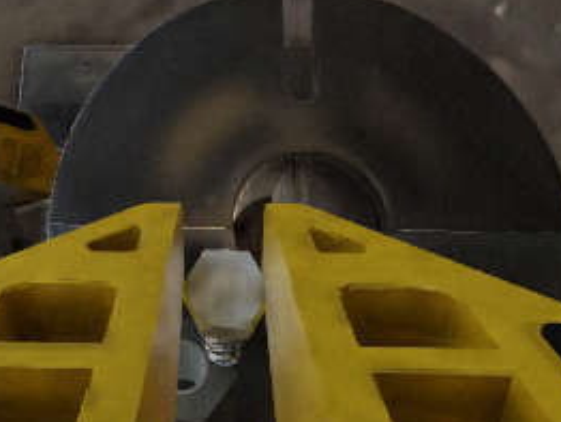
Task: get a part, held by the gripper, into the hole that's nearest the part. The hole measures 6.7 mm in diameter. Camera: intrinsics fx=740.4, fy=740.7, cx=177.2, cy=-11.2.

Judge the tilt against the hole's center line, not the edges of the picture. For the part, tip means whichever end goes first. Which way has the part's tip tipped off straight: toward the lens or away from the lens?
Away from the lens, by 5.4°.
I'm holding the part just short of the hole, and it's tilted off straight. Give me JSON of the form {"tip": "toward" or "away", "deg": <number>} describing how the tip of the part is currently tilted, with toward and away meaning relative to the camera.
{"tip": "away", "deg": 5.4}
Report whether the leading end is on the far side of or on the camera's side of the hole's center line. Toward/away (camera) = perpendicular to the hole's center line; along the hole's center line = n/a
Far side
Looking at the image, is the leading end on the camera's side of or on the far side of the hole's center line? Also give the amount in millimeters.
Far side, 3 mm
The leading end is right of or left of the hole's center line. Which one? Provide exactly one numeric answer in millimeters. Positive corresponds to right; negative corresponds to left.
6
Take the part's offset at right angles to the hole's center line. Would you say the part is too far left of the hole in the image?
No
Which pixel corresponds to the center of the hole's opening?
[181, 366]
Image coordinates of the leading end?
[224, 345]
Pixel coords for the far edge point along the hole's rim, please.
[182, 343]
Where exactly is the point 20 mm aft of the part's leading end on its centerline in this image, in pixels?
[225, 298]
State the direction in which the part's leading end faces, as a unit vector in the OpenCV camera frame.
[0.04, 0.67, 0.74]
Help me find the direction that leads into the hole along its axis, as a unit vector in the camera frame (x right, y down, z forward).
[0.02, 0.74, 0.68]
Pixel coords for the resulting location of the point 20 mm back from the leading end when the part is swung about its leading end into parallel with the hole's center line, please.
[227, 284]
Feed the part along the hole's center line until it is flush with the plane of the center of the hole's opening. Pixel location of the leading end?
[224, 349]
